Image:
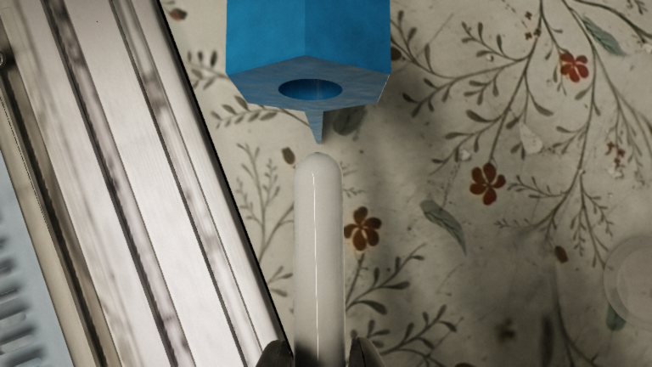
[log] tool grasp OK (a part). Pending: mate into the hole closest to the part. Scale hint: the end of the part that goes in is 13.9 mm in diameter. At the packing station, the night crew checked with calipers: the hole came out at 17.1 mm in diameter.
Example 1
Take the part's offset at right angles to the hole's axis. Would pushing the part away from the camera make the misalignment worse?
Yes
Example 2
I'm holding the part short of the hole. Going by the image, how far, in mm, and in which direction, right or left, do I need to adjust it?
2.0 mm, left
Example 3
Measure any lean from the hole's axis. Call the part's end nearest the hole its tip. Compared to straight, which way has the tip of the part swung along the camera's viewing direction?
Toward the camera
